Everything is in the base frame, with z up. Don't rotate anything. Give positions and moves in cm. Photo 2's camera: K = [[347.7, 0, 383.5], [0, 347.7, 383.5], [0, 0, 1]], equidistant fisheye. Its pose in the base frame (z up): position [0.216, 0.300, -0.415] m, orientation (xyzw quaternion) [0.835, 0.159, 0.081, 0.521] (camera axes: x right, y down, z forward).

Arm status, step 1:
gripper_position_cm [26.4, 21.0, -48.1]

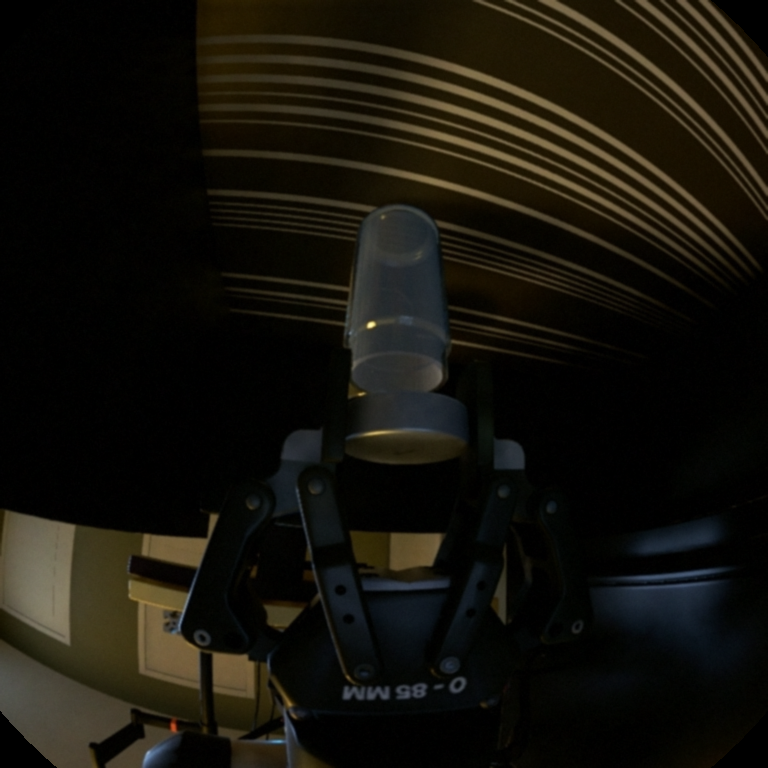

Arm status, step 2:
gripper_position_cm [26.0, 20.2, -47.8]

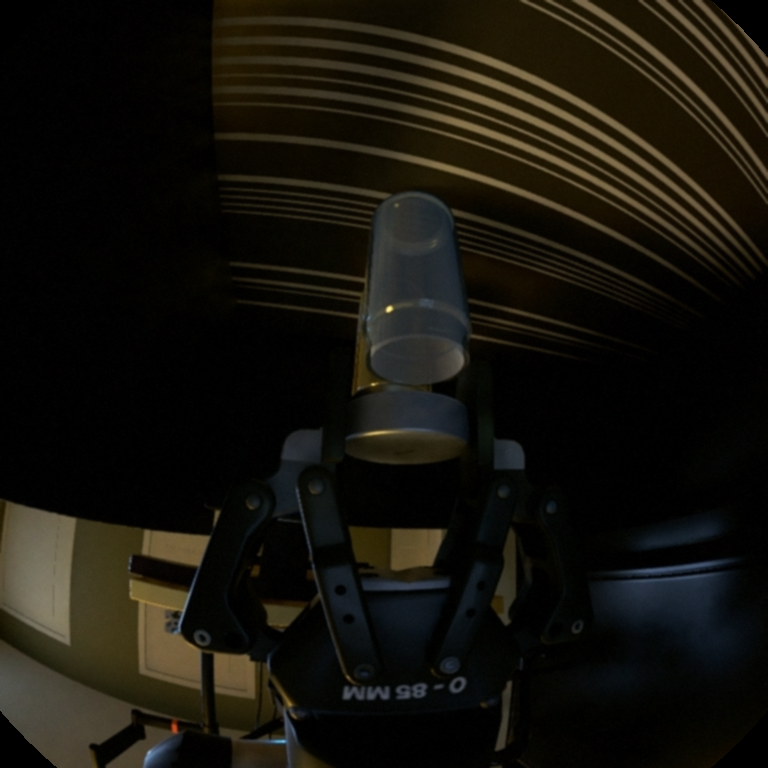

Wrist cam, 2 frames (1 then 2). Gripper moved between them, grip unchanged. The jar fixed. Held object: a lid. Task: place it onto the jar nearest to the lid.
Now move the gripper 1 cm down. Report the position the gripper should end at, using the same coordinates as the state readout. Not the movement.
[26.0, 20.2, -48.8]
